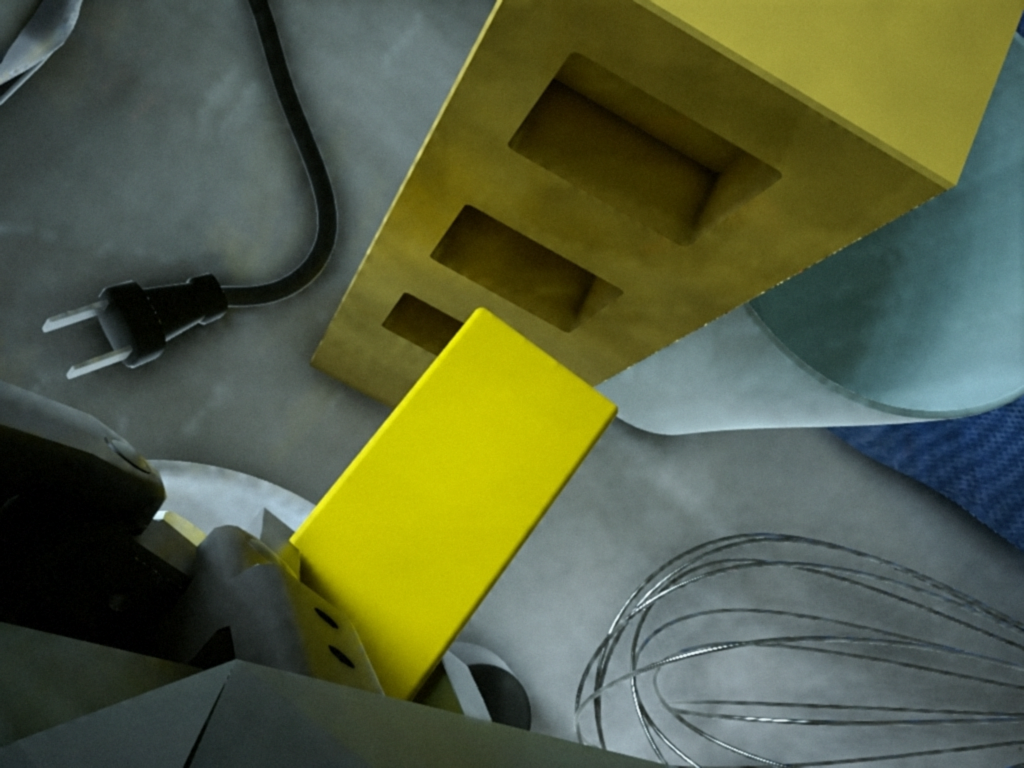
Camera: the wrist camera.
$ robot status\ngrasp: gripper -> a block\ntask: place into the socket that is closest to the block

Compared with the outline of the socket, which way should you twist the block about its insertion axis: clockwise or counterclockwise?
Twist it clockwise.
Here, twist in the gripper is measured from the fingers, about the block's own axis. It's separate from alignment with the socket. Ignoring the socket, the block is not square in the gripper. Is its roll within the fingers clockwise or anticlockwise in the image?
Anticlockwise
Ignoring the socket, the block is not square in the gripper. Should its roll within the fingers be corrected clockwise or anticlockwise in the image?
Clockwise
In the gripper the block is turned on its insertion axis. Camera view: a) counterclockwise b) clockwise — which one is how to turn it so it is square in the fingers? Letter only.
b
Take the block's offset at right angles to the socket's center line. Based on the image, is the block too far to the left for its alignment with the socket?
No
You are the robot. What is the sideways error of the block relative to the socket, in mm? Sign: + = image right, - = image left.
+10 mm
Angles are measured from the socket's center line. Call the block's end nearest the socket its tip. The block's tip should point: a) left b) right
a
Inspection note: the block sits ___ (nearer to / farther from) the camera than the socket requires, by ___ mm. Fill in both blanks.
Farther from, 1 mm
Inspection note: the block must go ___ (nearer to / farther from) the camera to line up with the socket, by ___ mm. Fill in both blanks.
Nearer to, 1 mm
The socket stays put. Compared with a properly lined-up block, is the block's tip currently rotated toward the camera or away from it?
The tip is rotated 6.2° away from the camera.
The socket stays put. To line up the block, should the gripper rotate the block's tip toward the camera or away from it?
Rotate the tip 6.2° toward the camera.
